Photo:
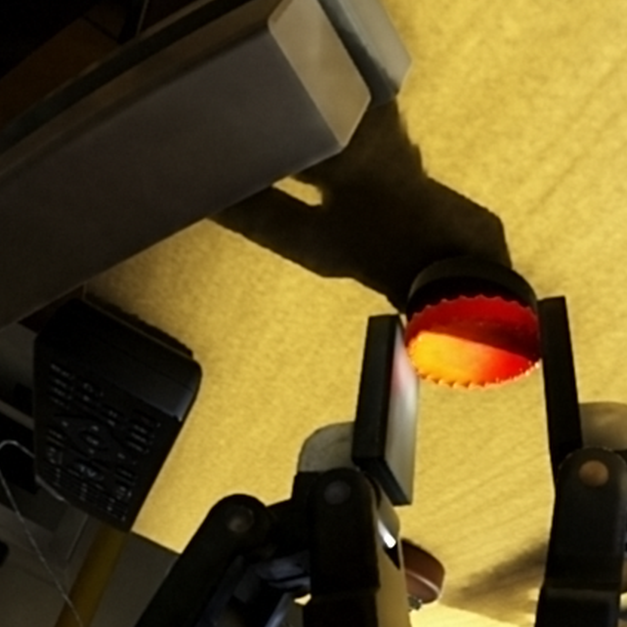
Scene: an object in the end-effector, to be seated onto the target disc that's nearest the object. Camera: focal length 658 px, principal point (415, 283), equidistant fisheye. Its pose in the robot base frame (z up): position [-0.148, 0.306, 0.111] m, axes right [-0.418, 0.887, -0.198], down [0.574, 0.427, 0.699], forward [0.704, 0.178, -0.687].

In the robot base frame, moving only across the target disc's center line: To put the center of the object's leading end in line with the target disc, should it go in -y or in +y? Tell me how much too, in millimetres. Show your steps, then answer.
Move right ≈ -1.0 mm, along [-0.37, 0.93, 0.00]
Move away from the camera ≈ 4.3 mm, along [0.93, 0.37, 0.00]
y: -1.0 × 0.93 + 4.3 × 0.37 = 0.7 mm
Answer: +y, 0.7 mm

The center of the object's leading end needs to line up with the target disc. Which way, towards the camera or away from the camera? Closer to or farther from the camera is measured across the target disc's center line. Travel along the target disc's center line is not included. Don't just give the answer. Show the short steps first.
Leading end at (473, 332), target disc at (470, 324)
Gap along the axis ≈ 6.2 mm
Pushed straight on, it lands at (476, 313)
Its miss has a component of 12.0 px towards the camera
Scale that way ≈ 2.8 px/mm
Offset = 12.0 / 2.8 = 4.3 mm
Answer: Away

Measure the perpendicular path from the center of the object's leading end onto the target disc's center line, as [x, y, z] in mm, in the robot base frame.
[4.3, 0.7, 0.0]

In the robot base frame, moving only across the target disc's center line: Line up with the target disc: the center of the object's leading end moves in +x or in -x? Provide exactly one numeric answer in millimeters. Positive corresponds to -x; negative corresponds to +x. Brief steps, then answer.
Move right ≈ -1.0 mm, along [-0.37, 0.93, 0.00]
Move away from the camera ≈ 4.3 mm, along [0.93, 0.37, 0.00]
x: -1.0 × -0.37 + 4.3 × 0.93 = 4.4 mm
Answer: -4.4

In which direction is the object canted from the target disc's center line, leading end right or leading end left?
Left

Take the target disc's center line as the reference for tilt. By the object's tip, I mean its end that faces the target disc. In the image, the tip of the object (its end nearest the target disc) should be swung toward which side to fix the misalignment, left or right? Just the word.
right

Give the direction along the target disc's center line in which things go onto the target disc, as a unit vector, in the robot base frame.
[0.00, 0.00, -1.00]

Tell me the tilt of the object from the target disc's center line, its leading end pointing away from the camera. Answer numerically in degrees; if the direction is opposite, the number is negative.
-8

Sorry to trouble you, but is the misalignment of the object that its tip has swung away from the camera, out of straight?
No

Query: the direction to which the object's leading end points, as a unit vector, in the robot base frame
[-0.06, -0.23, -0.97]

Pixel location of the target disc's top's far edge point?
(463, 364)

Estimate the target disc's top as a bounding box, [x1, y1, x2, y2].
[405, 275, 537, 366]

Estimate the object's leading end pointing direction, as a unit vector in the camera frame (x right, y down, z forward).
[0.01, -0.81, 0.58]

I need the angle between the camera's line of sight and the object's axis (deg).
59 degrees

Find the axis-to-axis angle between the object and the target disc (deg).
14 degrees
